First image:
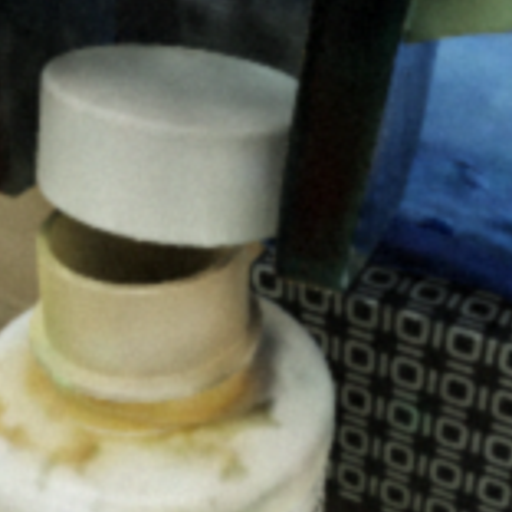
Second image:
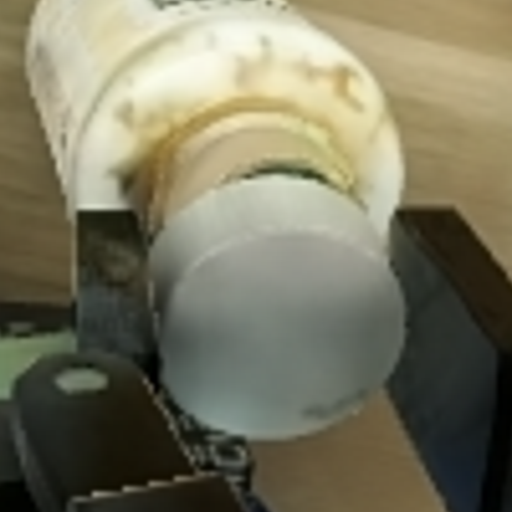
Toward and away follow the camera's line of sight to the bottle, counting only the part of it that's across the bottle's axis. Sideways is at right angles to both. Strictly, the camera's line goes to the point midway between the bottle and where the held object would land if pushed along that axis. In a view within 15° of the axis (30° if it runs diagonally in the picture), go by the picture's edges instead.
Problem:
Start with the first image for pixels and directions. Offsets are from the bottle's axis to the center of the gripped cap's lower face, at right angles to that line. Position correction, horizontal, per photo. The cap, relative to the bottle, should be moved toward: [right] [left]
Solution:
Left

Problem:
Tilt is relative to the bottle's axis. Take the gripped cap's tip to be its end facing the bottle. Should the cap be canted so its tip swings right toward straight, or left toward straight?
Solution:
Right

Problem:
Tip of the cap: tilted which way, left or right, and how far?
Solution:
7° to the left

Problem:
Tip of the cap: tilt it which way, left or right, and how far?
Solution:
7° to the right

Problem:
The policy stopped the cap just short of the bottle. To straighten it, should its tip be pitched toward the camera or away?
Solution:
Its tip should be pitched away from the camera.

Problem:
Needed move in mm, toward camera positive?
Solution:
1 mm

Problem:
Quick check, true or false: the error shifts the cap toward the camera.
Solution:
False
